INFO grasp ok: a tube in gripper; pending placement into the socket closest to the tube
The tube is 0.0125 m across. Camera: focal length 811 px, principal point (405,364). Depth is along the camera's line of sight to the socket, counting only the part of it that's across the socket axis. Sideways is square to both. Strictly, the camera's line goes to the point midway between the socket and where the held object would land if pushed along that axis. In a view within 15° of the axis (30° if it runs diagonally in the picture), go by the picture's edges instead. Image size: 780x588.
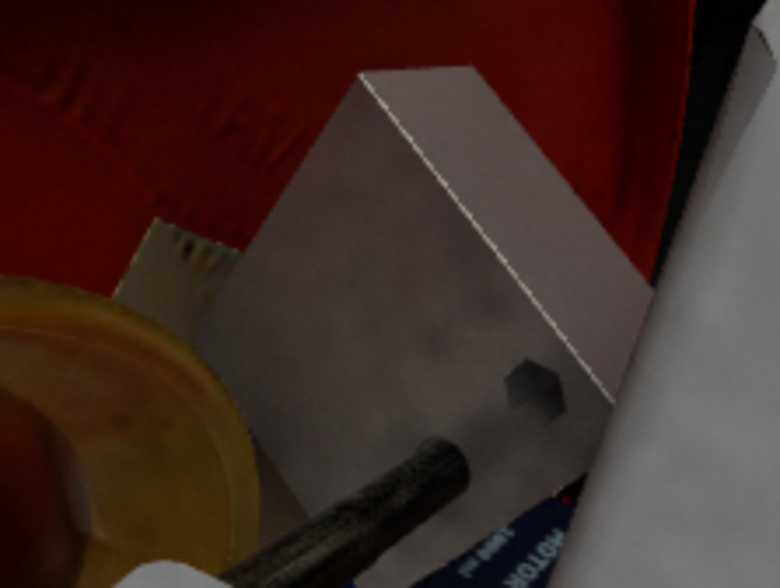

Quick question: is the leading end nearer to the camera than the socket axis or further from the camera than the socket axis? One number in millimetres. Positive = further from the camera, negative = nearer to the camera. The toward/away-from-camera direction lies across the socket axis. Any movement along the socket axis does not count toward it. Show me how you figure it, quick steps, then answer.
Leading end at (448,467), socket at (442,466)
Gap along the axis ≈ 2.7 mm
Pushed straight in, it lands at (456,462)
Its miss has a component of 14.1 px nearer to the camera
Scale that way ≈ 3.6 px/mm
Offset = 14.1 / 3.6 = 3.9 mm
Answer: -3.9
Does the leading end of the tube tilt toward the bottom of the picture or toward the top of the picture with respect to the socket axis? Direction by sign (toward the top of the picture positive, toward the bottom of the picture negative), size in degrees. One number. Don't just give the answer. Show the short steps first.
Leading end at (448,467)
30 mm back along its center line: (342,540)
If it were straight, that would be at (343,537)
The difference has a component of 1.7 px toward the bottom of the picture
At about 6.02 px/mm, that's 1.7 / 6.02 = 0.3 mm
Its tail end leans asin(0.3 / 30) = 1° that way, so its leading end points toward the top of the picture
Answer: 1
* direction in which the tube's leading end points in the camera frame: [0.63, -0.32, 0.71]
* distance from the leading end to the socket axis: 4.0 mm
